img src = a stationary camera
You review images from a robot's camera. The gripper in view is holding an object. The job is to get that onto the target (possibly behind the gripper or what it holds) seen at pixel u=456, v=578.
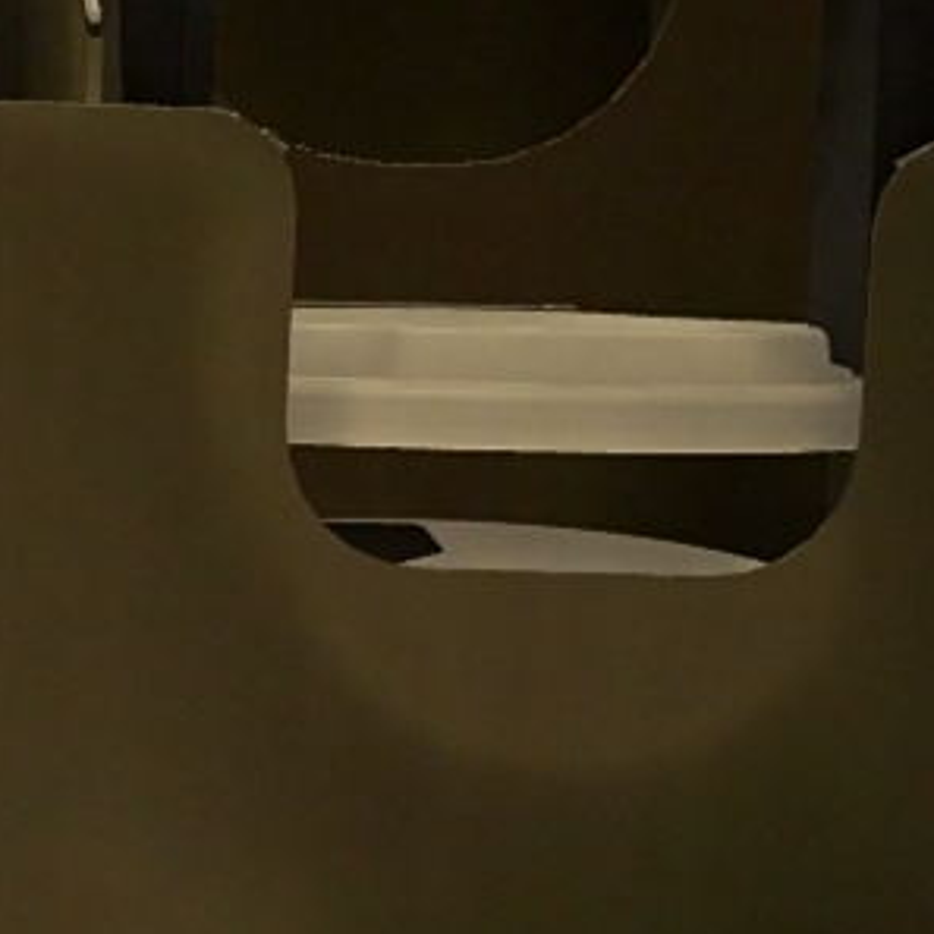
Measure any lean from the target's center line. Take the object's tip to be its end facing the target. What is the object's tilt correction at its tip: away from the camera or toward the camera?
The tip needs 6.4° away from the camera.
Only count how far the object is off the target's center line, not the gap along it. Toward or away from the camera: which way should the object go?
Away from the camera
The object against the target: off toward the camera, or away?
toward the camera
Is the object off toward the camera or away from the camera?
toward the camera
